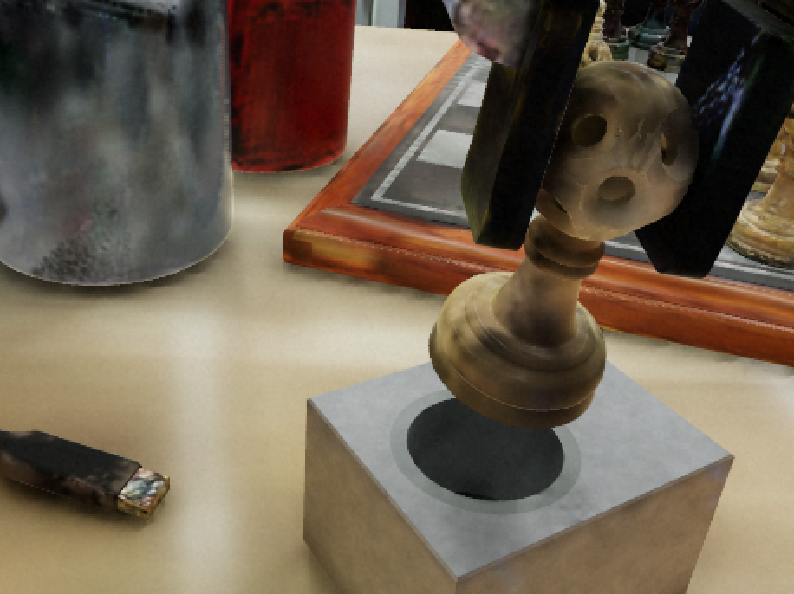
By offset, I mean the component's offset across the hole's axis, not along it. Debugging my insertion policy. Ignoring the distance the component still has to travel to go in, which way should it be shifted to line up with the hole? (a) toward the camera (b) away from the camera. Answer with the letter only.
b
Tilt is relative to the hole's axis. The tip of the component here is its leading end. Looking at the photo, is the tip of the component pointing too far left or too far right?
It's pointing too far left.
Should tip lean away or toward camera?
toward
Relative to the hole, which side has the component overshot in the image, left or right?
Right
